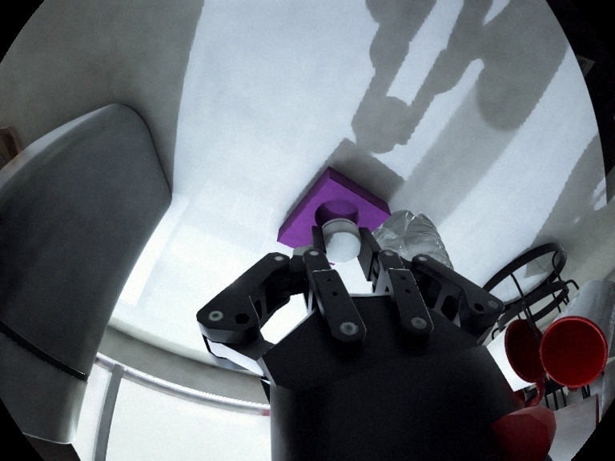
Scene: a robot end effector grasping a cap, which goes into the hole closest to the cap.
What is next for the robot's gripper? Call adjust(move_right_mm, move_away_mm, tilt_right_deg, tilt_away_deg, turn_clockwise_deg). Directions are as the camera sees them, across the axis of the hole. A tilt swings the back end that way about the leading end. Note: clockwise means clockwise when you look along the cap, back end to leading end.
adjust(0.1, 0.5, -3, 11, 0)
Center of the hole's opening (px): (337, 216)
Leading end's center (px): (338, 236)
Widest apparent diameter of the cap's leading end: 41 px
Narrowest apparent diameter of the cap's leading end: 34 px
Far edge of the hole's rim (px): (338, 233)
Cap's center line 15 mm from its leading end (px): (341, 248)
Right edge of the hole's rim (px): (359, 215)
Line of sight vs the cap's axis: 35°
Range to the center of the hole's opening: 19.2 cm
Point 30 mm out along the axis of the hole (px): (339, 244)
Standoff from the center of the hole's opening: 21.8 mm
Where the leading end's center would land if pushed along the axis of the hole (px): (337, 216)
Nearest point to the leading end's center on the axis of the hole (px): (339, 236)
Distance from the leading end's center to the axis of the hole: 0.5 mm
